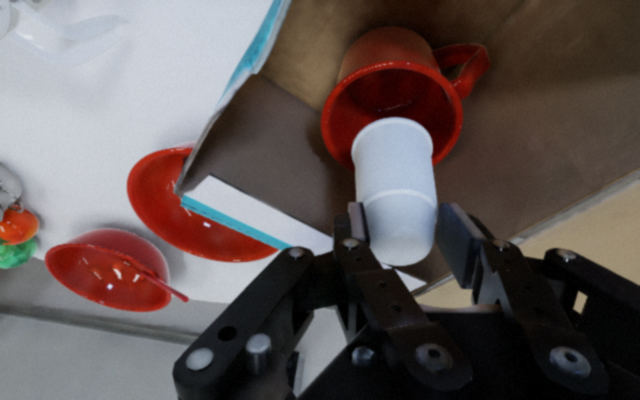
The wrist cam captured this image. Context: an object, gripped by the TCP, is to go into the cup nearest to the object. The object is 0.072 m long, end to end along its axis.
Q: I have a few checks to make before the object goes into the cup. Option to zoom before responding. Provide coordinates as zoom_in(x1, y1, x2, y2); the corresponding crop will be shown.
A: zoom_in(200, 30, 550, 380)
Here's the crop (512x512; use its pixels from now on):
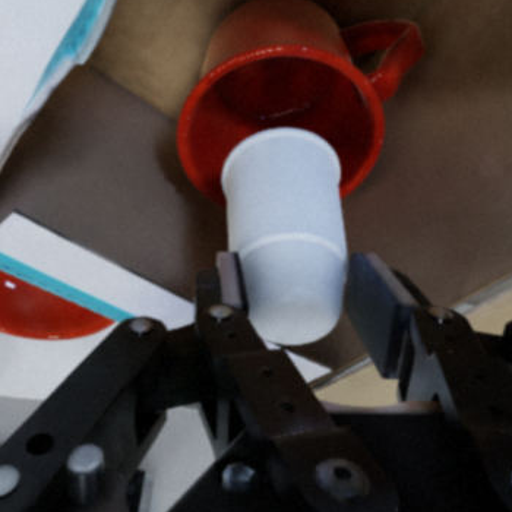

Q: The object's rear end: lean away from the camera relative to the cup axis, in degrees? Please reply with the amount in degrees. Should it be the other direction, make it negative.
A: 2

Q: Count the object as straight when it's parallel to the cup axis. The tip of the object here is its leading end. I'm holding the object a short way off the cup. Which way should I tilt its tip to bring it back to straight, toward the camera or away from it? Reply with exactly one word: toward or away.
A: away

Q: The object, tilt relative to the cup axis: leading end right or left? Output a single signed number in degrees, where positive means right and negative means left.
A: -1

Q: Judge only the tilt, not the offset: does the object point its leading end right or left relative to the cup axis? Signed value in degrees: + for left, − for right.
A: 1

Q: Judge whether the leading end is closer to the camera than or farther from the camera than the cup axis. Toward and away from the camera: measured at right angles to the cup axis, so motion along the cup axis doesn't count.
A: closer

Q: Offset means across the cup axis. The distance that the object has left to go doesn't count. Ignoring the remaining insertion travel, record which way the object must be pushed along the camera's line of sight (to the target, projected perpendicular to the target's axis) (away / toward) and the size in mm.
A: Away, 7.2 mm
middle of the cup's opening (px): (277, 145)
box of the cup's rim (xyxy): [185, 56, 374, 214]
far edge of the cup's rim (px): (280, 214)
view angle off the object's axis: 39 deg
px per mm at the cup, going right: 2.3
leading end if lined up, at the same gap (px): (279, 189)
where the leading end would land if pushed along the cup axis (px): (277, 131)
